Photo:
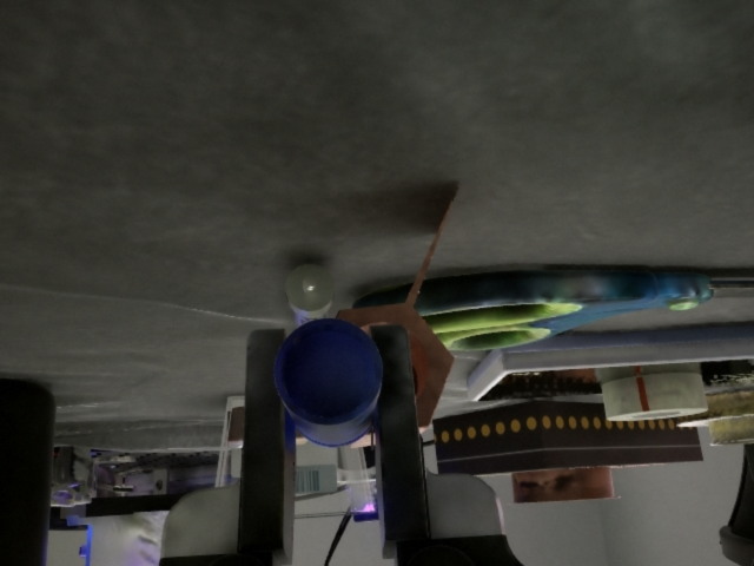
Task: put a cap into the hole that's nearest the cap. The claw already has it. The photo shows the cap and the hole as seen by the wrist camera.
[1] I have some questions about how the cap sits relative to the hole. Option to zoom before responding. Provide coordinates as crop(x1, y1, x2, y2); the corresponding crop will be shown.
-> crop(150, 196, 520, 566)
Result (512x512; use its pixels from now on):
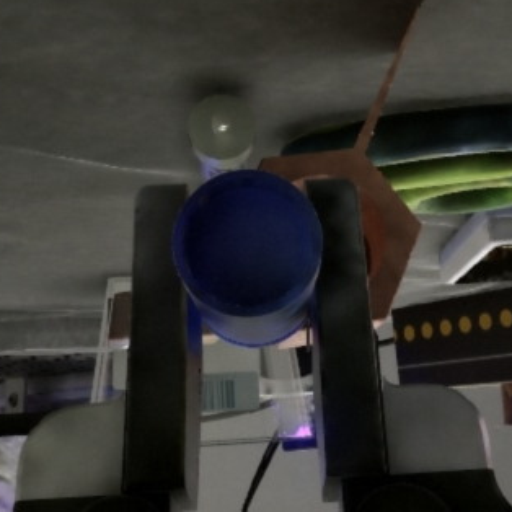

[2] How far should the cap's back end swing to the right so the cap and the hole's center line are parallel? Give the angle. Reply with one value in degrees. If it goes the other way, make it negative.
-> 1

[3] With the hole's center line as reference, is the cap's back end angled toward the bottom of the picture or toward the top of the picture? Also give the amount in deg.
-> 0°

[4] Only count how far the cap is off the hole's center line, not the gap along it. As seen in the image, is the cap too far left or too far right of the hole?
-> Too far left

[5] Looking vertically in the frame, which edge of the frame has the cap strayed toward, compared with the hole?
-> The bottom edge
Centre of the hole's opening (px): x=323, y=236
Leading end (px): x=254, y=284
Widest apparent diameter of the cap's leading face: 127 px
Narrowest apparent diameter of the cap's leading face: 125 px
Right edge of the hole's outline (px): x=386, y=237
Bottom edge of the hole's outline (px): x=323, y=301
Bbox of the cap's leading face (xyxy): [191, 222, 317, 348]
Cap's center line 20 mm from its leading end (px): x=252, y=261
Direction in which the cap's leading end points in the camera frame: [-0.04, 0.31, 0.95]
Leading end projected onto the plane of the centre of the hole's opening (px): x=254, y=286
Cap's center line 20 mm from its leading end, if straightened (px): x=254, y=263
